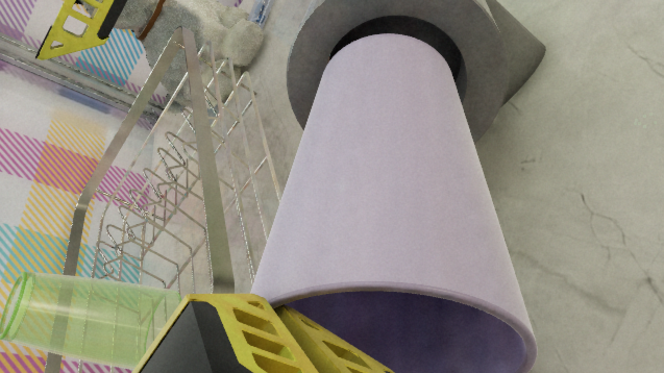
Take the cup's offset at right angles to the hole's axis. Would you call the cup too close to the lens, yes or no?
Yes
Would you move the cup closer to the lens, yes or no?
No
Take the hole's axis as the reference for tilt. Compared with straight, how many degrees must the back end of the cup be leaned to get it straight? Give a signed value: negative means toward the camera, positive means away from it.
-13°
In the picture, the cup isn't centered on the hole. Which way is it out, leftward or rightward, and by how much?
Leftward, 3.5 mm
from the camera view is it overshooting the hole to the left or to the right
to the left
